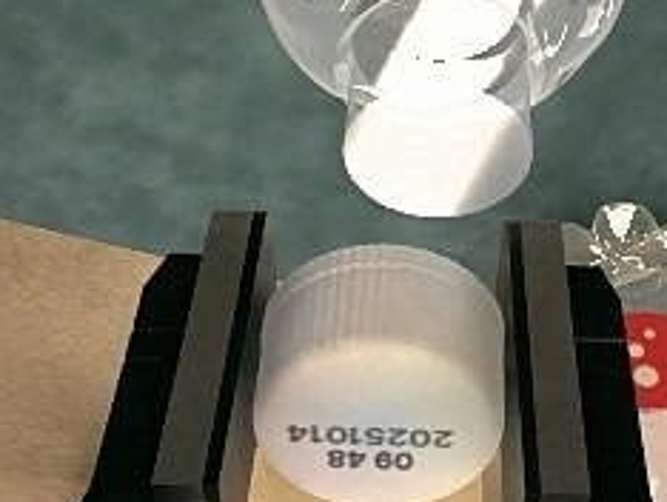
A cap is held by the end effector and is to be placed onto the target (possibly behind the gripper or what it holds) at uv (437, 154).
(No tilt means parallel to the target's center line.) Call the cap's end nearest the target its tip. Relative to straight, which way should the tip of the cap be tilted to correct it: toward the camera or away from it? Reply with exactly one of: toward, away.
toward
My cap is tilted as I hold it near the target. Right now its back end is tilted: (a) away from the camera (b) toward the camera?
b
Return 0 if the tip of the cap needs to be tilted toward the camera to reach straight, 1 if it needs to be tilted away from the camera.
0
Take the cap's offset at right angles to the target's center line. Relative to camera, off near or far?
Far
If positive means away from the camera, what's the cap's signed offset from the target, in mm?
+13 mm
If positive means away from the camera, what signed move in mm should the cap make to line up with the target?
-13 mm
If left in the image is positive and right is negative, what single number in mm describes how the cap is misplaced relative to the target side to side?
+6 mm
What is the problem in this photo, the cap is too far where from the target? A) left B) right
A
